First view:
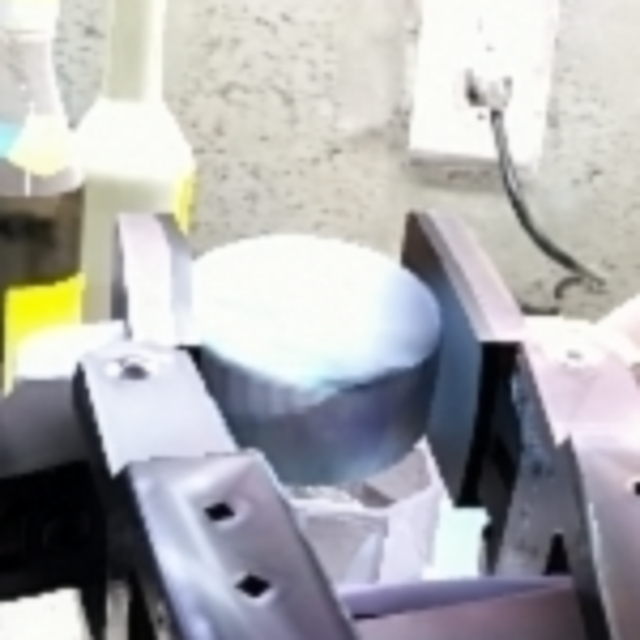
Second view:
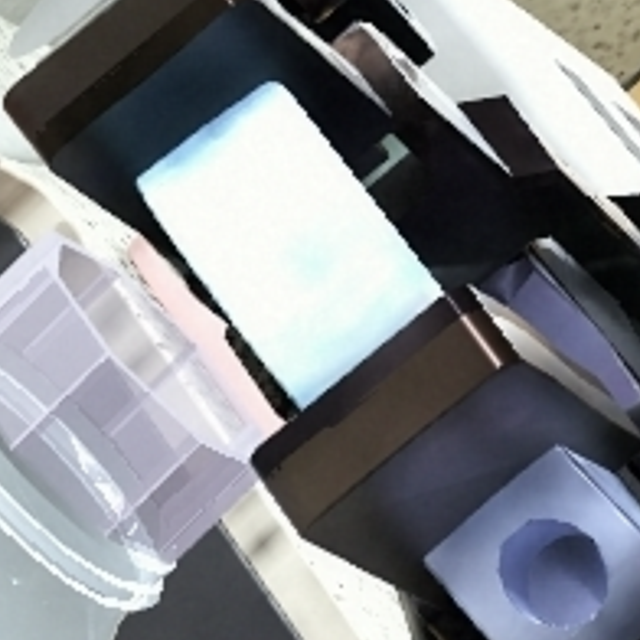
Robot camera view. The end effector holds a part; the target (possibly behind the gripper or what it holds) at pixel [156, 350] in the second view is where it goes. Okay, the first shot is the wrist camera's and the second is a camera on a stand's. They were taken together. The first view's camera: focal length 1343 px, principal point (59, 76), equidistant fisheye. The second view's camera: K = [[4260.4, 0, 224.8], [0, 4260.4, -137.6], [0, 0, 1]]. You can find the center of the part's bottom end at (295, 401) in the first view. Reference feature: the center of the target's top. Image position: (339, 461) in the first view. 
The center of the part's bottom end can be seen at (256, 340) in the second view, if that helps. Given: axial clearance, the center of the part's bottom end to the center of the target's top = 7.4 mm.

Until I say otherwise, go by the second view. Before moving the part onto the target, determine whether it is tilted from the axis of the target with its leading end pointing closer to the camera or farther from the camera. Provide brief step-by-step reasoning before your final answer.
If it were straight, the part would be seen about 78° from end-on
It's seen about 88° from end-on
Its back end leans 88 - 78 = 10° farther from the camera, so its leading end points closer to the camera
Answer: closer
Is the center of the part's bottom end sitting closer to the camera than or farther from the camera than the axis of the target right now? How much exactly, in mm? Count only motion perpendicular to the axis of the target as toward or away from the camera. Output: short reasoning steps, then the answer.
The second view: leading end at (256, 340), target at (156, 350)
The first view: leading end at (295, 401), target at (339, 461)
Let g be the gap along the axis, d the offset away from the second view's camera, and s the offset downward in the second view
s ≈ 5.1 mm
In the second view it looks 6.3 mm out along the axis: 0.97 g + 0.23 d = 6.3
In the first view it looks -6.4 mm across the axis (right is positive): 0.63 d - 0.78 s = -6.4
Solving: g = 7.4 mm, d = -3.8 mm
Answer: 3.8 mm closer
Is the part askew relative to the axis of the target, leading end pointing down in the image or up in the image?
up
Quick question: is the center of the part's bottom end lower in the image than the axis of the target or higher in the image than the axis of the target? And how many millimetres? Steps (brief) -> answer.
Leading end at (256, 340), target at (156, 350)
Gap along the axis ≈ 7.4 mm
Pushed straight on, it lands at (191, 402)
Its miss has a component of 62.8 px down in the image
Scale that way ≈ 12.3 px/mm
Offset = 62.8 / 12.3 = 5.1 mm
Answer: 5.1 mm lower
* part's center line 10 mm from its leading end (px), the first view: (304, 333)
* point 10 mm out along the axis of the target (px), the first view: (350, 388)
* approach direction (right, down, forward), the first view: [-0.05, 0.98, 0.21]
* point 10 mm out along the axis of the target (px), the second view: (242, 266)
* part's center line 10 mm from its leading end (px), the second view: (354, 265)
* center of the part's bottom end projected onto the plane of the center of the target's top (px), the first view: (287, 455)
